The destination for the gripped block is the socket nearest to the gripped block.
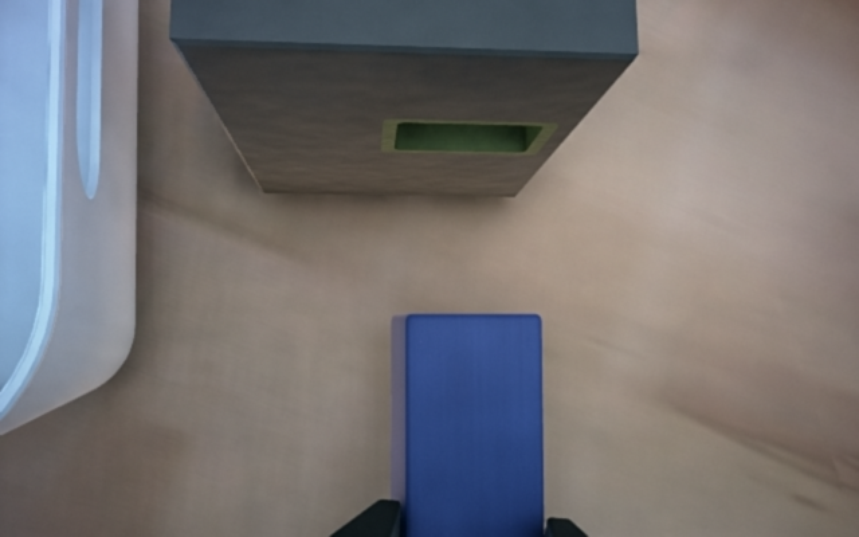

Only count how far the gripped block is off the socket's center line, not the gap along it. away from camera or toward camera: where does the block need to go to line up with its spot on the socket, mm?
toward camera, 3.7 mm

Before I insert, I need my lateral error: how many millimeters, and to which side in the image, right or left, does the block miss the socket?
0.6 mm, left

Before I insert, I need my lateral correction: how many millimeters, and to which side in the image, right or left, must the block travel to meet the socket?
0.6 mm, right

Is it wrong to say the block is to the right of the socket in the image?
Yes

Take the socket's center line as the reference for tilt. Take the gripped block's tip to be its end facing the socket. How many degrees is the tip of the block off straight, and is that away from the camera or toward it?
4°, toward the camera

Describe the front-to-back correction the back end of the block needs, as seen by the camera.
Leaning toward the camera
